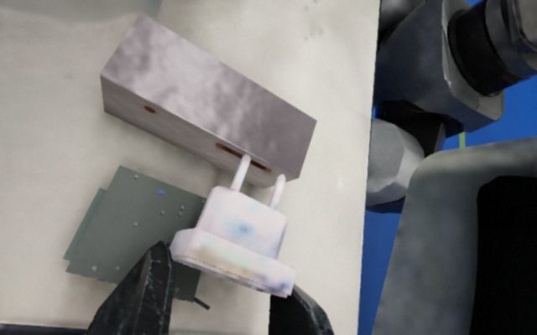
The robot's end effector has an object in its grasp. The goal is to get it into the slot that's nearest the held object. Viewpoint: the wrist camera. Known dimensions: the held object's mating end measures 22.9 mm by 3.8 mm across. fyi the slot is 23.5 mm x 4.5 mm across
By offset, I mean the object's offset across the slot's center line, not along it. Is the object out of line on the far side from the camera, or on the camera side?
On the camera side, 6 mm.
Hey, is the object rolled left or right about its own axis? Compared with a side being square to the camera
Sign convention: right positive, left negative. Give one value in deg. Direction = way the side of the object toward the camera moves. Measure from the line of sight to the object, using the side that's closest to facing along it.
24
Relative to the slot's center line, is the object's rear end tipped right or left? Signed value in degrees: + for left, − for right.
-1
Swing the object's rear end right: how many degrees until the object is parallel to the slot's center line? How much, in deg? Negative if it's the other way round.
-1
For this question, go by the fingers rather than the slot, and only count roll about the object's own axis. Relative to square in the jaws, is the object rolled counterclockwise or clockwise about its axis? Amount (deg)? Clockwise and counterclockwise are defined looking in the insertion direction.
Clockwise, 3°
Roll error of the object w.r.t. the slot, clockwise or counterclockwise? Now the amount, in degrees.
Clockwise, 4°
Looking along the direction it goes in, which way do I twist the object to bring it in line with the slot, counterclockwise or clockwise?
Twist it 4° counterclockwise.
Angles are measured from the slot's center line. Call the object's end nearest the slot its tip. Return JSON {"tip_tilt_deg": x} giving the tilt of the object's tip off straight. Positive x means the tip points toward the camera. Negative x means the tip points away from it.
{"tip_tilt_deg": -4}
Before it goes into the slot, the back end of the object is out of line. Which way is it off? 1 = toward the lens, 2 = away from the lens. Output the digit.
1
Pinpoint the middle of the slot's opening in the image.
(244, 158)
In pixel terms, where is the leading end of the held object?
(265, 165)
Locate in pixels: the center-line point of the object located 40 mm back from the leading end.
(234, 255)
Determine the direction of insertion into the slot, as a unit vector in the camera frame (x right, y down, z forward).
[0.32, -0.88, 0.35]
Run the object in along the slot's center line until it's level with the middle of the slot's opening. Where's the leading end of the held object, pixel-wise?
(267, 161)
